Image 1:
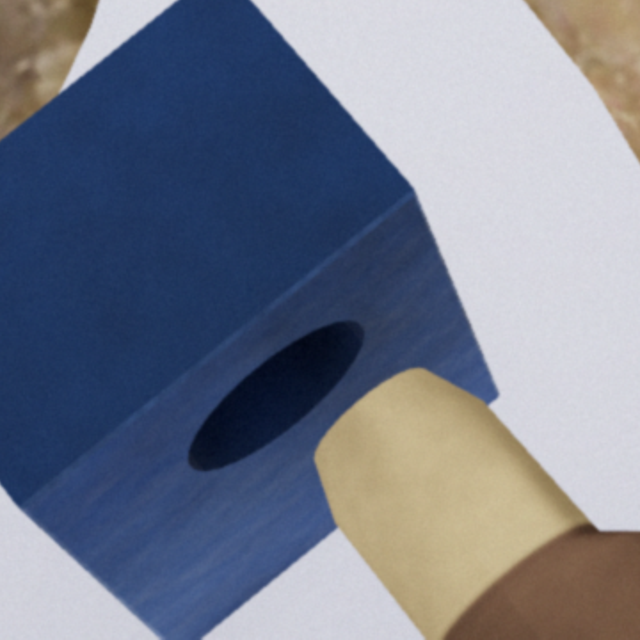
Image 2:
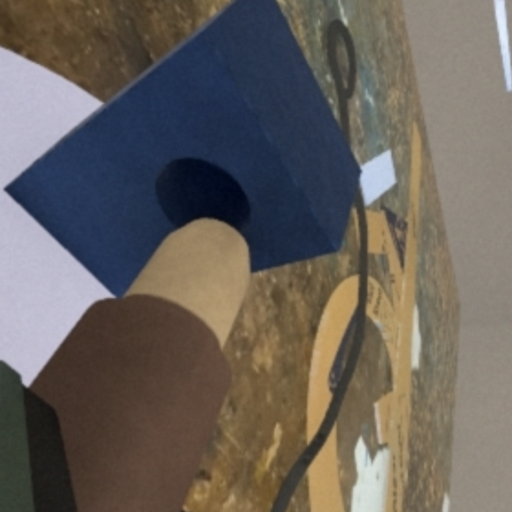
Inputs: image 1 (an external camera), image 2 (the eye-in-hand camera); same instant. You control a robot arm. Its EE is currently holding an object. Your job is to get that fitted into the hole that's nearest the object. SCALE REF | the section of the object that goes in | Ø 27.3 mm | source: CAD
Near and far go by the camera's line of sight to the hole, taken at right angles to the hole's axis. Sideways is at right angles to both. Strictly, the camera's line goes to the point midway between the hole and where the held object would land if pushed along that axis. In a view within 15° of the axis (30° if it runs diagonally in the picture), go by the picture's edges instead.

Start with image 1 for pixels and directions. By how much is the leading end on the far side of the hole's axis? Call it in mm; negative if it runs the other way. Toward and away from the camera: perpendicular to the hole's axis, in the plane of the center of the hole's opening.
-5

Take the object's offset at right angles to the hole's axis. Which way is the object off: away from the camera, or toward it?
toward

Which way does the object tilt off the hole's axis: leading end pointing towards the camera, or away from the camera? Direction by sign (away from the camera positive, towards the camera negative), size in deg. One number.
-1

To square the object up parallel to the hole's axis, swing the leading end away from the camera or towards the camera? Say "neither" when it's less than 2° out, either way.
neither
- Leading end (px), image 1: (365, 410)
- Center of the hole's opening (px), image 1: (277, 396)
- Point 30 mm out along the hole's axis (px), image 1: (422, 574)
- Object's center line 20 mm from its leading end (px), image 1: (466, 530)
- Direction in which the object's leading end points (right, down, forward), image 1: [-0.61, -0.71, 0.35]
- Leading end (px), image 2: (217, 243)
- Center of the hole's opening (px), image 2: (201, 204)
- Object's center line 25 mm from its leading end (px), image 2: (177, 316)
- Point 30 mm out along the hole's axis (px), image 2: (152, 280)
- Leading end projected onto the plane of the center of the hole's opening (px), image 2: (231, 218)
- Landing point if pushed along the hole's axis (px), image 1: (315, 349)

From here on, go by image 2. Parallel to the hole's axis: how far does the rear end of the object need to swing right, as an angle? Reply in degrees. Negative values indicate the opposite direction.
0
